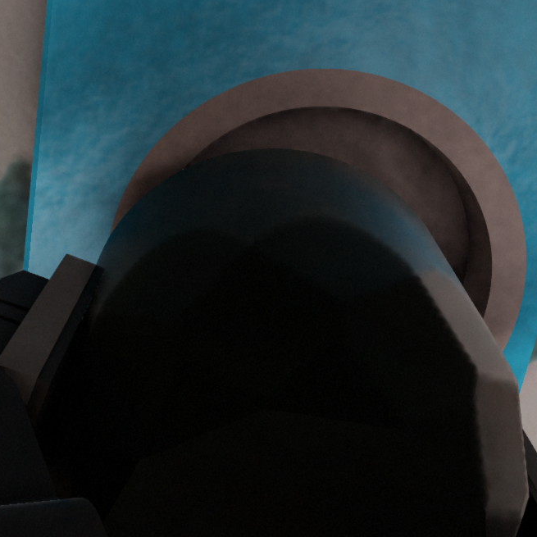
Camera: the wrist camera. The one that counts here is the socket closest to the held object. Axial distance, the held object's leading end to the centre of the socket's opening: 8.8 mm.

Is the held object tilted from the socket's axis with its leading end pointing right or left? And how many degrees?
1 deg right
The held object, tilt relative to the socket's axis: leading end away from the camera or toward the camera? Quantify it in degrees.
3 deg toward
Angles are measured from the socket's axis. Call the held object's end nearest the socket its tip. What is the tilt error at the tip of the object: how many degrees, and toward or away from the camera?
3° toward the camera
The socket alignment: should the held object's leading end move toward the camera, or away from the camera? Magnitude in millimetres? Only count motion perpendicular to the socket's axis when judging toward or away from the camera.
4.0 mm toward
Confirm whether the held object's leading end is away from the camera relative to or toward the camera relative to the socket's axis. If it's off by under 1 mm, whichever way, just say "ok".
Away
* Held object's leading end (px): (270, 326)
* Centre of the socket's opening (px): (317, 283)
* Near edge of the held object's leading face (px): (232, 152)
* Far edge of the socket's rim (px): (346, 433)
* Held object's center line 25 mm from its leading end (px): (275, 392)
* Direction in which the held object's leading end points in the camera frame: [-0.02, -0.32, 0.95]
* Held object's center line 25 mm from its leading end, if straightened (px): (277, 385)
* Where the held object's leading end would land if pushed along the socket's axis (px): (268, 309)
